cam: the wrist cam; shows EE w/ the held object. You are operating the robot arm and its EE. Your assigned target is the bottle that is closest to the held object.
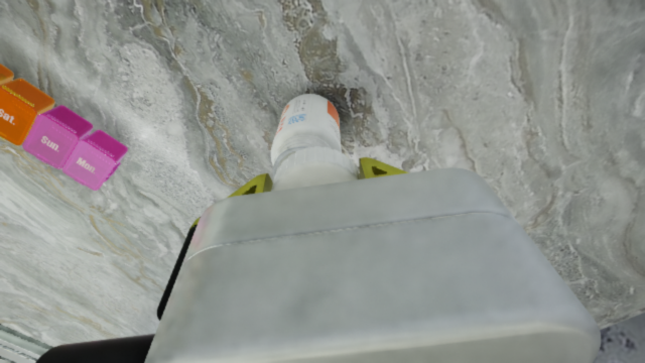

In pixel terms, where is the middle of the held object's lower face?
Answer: (317, 188)
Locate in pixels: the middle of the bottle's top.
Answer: (303, 175)
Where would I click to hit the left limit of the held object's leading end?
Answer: (273, 185)
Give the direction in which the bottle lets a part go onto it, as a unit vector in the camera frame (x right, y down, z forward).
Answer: [0.02, -0.54, 0.84]
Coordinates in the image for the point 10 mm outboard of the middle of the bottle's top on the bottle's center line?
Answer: (302, 185)
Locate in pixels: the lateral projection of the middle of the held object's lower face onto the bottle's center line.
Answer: (299, 208)
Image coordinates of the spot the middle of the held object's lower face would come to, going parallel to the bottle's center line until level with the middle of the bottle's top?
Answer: (319, 156)
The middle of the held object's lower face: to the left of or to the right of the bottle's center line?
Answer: Right
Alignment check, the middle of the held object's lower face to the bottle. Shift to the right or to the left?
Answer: Left
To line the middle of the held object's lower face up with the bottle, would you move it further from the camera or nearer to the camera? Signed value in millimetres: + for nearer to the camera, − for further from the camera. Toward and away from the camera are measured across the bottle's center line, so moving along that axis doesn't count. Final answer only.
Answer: -12.7
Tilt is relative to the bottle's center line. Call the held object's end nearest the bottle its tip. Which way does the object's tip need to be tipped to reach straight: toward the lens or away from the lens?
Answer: Toward the lens, by 7°.
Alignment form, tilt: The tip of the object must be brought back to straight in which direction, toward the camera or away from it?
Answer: The tip must be brought back 7° toward the camera.
